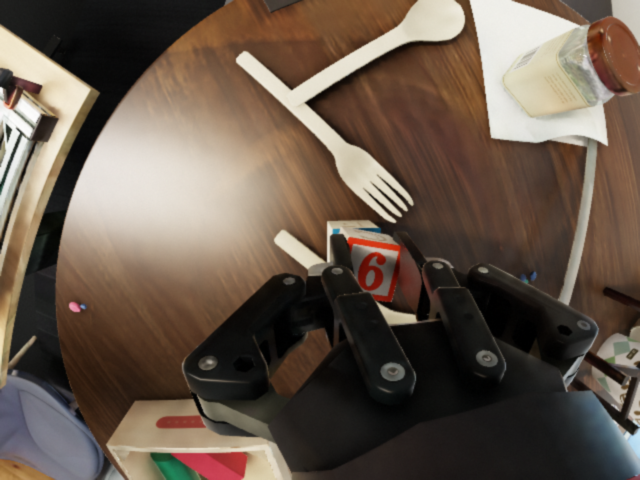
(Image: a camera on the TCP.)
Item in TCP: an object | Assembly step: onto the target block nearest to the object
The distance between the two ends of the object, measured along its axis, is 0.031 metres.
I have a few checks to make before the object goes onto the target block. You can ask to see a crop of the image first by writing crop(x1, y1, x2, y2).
crop(300, 220, 410, 330)
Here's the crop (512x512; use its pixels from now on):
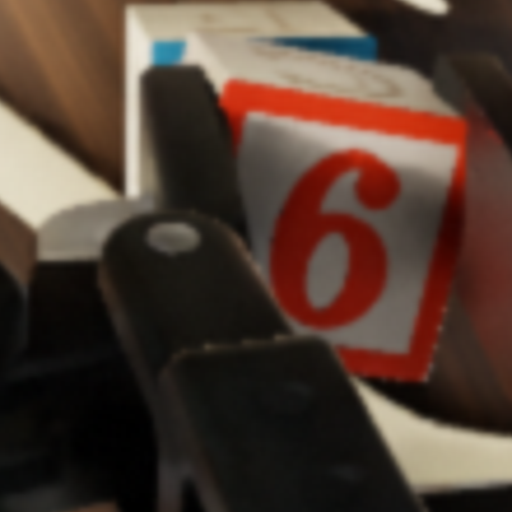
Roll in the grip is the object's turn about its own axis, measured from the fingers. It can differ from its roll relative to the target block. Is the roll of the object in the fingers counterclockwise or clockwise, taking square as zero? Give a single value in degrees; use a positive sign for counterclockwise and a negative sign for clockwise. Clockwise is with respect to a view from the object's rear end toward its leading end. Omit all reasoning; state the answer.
-12
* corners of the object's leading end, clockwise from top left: (188, 28), (414, 68), (362, 294), (142, 260)
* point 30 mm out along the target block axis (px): (305, 212)
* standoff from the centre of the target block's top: 0.5 cm
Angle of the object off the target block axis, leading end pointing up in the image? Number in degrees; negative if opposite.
1
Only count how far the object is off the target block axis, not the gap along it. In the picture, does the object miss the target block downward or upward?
It misses downward in the picture.
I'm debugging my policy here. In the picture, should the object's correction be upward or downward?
Upward
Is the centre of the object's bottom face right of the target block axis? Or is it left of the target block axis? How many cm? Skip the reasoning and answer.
right, 0.1 cm
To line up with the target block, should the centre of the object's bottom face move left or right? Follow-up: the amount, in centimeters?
left, 0.1 cm
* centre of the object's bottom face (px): (278, 165)
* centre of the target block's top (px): (261, 149)
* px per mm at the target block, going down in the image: 7.8
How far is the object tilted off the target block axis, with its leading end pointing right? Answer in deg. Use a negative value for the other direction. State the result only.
0
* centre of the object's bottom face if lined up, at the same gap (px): (267, 158)
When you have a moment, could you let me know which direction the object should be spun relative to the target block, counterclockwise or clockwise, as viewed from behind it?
Counterclockwise
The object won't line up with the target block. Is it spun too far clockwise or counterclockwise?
It's spun 11° too far clockwise.
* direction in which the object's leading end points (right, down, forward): [-0.05, -0.20, 0.98]
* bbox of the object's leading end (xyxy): [142, 28, 414, 294]
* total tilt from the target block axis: 1°
